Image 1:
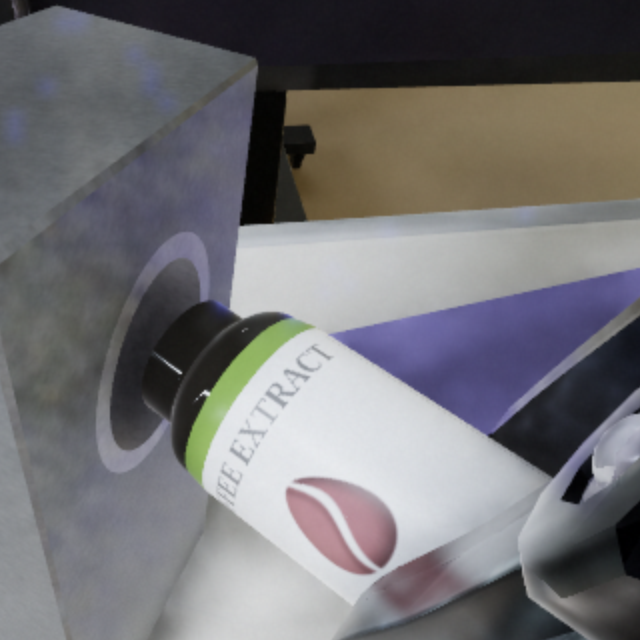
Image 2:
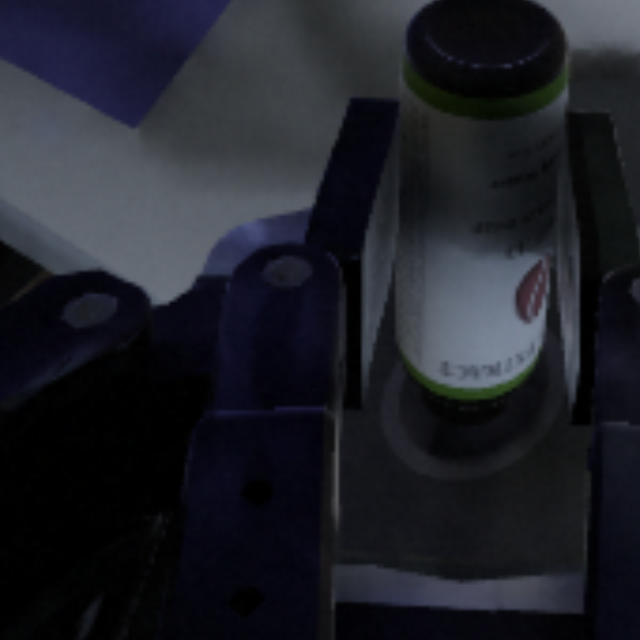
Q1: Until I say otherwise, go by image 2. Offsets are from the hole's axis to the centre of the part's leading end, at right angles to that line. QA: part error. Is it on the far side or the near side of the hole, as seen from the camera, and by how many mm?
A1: Near side, 1.9 mm

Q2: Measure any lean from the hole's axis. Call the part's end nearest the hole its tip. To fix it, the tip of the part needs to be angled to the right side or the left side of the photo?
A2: It needs to be angled to the right side.

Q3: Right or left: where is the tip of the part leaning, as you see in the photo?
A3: left

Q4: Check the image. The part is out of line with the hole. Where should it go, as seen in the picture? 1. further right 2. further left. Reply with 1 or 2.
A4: 1

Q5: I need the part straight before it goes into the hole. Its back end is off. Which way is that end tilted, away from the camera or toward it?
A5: Toward the camera.

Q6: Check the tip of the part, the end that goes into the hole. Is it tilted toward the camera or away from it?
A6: Away from it

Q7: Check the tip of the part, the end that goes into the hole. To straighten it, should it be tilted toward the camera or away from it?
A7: Toward the camera
